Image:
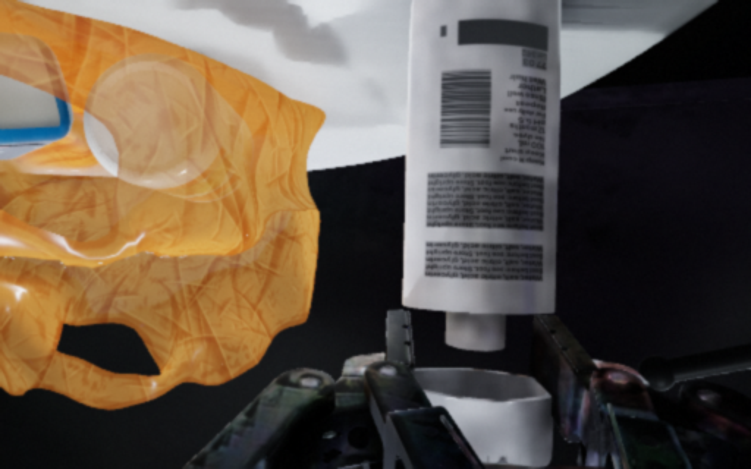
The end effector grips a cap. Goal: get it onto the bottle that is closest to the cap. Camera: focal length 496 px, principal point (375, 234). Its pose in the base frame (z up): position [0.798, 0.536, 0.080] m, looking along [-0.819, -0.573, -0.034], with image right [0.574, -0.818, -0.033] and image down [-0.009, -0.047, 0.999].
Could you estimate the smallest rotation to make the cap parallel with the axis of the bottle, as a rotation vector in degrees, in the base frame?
[-1, 4, 0]
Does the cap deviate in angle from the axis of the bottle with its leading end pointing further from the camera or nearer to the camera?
nearer
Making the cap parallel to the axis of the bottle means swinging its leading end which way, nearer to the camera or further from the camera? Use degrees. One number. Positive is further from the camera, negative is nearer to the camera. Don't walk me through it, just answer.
3
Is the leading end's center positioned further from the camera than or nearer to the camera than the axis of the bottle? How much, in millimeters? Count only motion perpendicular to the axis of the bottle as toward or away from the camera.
Unclear from this view: somewhere between 6.0 mm nearer and 6.0 mm further. I'd look again from closer, or from another side.
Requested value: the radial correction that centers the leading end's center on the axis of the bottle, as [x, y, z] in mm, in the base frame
[-0.7, -0.2, 0.0]
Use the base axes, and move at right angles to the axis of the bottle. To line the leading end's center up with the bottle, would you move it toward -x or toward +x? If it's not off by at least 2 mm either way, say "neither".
neither
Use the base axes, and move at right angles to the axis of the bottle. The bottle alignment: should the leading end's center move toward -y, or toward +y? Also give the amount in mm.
0.2 mm -y
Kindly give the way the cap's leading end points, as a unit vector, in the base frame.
[0.06, 0.02, -1.00]
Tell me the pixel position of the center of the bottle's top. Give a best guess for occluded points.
(474, 345)
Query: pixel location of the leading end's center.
(475, 382)
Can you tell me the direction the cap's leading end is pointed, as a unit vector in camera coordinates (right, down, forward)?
[0.05, -1.00, -0.03]
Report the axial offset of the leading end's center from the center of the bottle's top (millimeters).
11.2
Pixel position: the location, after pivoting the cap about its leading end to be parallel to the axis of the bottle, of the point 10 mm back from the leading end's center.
(474, 415)
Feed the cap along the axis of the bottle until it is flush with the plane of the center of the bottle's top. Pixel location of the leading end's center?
(476, 345)
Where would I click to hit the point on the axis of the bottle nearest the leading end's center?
(473, 381)
